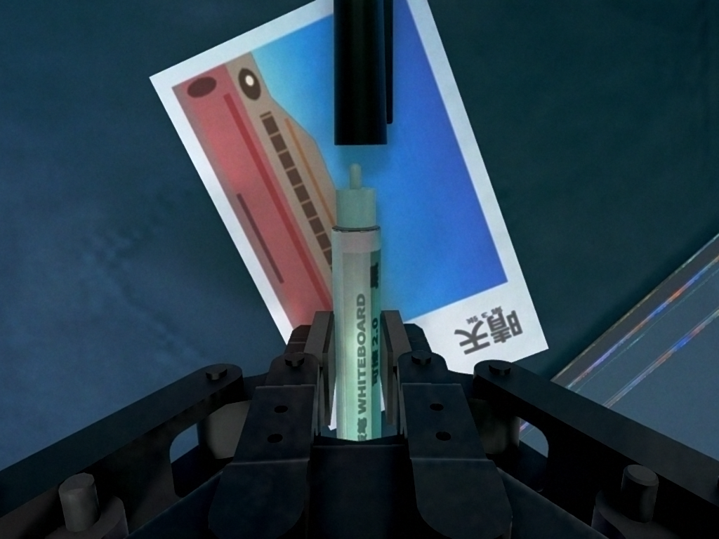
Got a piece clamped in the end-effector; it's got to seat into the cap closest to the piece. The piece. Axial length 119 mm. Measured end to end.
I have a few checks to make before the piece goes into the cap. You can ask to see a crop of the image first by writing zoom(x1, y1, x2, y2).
zoom(260, 110, 440, 290)
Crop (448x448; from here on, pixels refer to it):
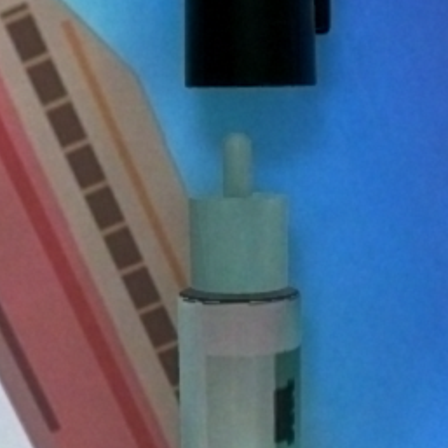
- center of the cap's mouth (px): (250, 87)
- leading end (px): (237, 132)
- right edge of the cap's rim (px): (307, 86)
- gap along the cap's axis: 5 mm
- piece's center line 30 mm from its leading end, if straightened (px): (241, 367)
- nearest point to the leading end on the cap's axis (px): (251, 131)
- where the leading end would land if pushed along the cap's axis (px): (236, 87)
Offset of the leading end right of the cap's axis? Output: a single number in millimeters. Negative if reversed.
-2
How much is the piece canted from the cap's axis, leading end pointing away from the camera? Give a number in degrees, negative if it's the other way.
1
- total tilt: 1°
